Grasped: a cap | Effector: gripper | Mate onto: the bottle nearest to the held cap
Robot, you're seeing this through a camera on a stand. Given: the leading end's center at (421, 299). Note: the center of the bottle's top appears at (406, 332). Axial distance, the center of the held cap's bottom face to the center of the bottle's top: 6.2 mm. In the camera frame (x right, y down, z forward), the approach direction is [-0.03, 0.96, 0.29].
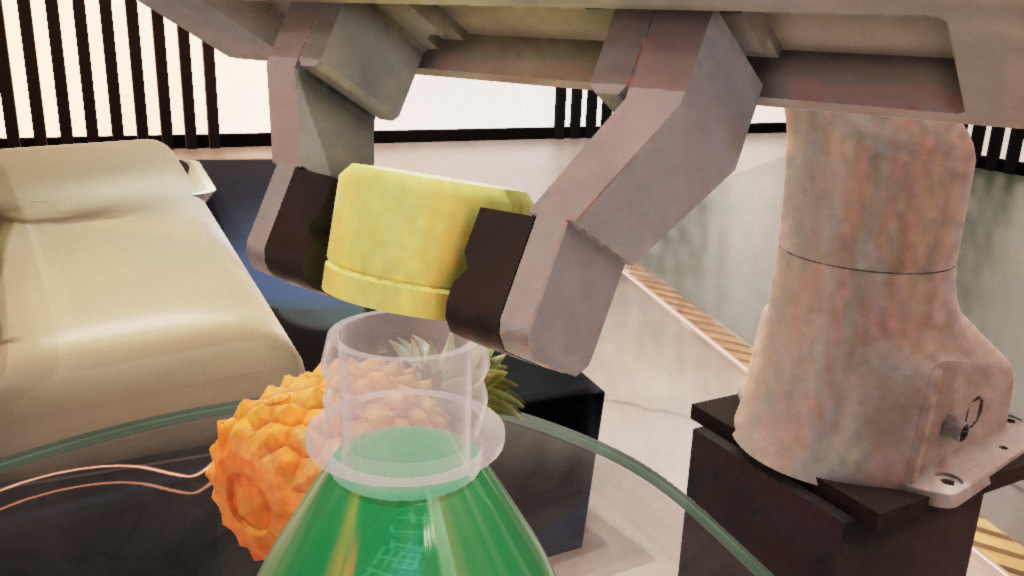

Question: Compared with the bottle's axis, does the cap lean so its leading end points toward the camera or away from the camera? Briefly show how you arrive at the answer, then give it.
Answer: If it were straight, the cap would be seen about 72° from end-on
It's seen about 81° from end-on
Its back end leans 81 - 72 = 9° away from the camera, so its leading end points toward the camera
=> toward

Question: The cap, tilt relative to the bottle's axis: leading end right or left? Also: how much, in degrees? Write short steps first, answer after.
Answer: Leading end at (421, 299)
10 mm back along its center line: (431, 237)
If it were straight, that would be at (422, 237)
The difference has a component of 9.4 px right
At about 6.5 px/mm, that's 9.4 / 6.5 = 1.4 mm
Its back end leans asin(1.4 / 10) = 8° that way, so its leading end points left
=> 8° left

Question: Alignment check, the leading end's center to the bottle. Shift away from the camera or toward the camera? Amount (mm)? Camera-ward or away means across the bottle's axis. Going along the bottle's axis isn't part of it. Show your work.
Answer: Leading end at (421, 299), bottle at (406, 332)
Gap along the axis ≈ 6.2 mm
Pushed straight on, it lands at (421, 336)
Its miss has a component of 4.2 px toward the camera
Scale that way ≈ 2.14 px/mm
Offset = 4.2 / 2.14 = 2.0 mm
=> 2.0 mm away
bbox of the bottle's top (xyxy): [325, 308, 485, 362]
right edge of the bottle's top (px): (485, 332)
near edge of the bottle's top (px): (405, 362)
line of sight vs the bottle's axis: 70°
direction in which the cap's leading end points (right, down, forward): [-0.16, 0.98, 0.13]
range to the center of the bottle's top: 13.8 cm
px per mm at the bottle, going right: 6.3
